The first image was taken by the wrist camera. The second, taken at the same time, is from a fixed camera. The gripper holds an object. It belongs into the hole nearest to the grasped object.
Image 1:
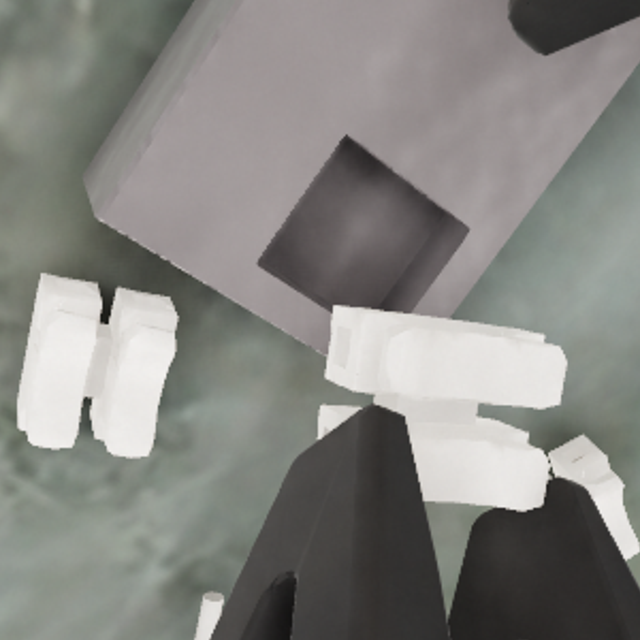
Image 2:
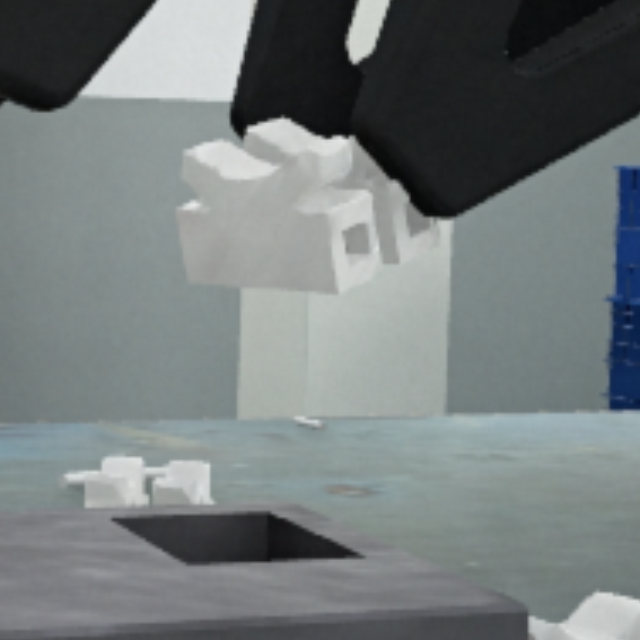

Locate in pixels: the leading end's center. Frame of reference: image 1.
[409, 398]
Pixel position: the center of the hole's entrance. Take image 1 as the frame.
[367, 246]
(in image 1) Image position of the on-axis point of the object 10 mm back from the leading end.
[455, 416]
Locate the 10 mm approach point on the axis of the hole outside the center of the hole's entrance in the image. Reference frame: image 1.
[394, 271]
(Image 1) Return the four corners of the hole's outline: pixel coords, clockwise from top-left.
[346, 132], [472, 229], [385, 347], [254, 264]
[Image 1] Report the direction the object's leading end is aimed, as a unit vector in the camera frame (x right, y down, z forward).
[-0.41, -0.18, 0.89]
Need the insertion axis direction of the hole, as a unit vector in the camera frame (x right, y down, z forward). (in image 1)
[-0.34, -0.44, 0.83]
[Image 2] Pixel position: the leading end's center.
[313, 266]
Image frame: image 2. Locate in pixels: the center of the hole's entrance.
[231, 536]
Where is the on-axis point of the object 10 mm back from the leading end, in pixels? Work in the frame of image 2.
[298, 170]
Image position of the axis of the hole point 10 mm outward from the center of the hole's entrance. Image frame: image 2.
[234, 437]
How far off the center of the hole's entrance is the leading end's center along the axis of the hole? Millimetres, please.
27.1 mm
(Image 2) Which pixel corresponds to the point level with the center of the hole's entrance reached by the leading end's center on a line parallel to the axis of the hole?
[304, 531]
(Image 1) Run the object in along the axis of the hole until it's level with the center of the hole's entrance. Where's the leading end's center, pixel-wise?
[332, 307]
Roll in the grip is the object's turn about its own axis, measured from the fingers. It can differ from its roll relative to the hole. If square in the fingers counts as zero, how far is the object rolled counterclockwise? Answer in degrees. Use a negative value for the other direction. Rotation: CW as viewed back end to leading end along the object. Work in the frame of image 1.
15
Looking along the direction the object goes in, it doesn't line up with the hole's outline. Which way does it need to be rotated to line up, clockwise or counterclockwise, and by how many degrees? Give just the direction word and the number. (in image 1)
clockwise 24
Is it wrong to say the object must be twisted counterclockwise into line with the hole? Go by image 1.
Yes
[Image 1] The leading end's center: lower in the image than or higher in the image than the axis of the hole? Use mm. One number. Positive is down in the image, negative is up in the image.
7.4
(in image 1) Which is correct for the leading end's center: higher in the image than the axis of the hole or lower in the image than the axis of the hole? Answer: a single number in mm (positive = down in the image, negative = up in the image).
7.4
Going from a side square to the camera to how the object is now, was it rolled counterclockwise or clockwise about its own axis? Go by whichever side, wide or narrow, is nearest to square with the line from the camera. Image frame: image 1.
Counterclockwise
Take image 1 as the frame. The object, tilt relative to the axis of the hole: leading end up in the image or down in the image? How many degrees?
Down, 15°
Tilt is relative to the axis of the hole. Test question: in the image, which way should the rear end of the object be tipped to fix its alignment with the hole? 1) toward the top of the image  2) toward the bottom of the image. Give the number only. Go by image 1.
2
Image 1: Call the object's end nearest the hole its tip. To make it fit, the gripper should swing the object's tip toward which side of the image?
Right
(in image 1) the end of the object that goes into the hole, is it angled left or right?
left
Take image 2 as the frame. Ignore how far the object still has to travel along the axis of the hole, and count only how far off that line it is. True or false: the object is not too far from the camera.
False
